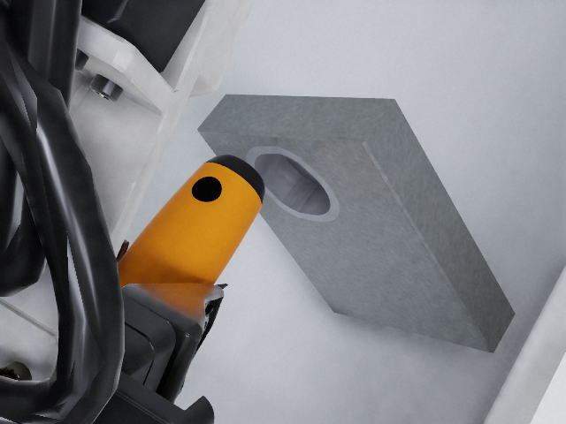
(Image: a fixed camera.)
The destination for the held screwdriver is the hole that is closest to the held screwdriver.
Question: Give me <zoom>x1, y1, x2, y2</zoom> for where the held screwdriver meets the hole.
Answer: <zoom>110, 50, 390, 330</zoom>
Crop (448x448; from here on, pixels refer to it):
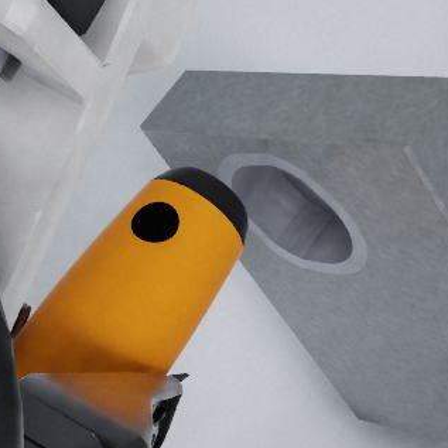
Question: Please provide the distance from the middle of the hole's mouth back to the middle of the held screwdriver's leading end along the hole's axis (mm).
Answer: 10.9 mm
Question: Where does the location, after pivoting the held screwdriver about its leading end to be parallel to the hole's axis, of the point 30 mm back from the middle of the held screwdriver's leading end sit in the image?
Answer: (120,313)
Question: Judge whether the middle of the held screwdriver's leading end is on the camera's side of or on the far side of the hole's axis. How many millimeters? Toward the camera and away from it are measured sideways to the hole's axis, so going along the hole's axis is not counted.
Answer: camera's side, 8.4 mm
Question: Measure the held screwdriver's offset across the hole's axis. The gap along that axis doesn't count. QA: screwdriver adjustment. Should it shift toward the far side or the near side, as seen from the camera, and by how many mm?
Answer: Far side, 8.4 mm
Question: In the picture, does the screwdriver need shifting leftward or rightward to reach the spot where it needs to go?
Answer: It needs shifting rightward.
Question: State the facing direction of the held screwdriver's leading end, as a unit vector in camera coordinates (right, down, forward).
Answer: [0.52, -0.75, 0.41]
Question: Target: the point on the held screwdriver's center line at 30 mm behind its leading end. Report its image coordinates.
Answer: (122,314)
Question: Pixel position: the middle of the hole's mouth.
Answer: (291,215)
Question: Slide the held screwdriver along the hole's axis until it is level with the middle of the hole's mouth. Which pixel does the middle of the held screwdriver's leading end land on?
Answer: (242,155)
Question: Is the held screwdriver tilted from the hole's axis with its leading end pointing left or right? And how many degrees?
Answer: left, 1°
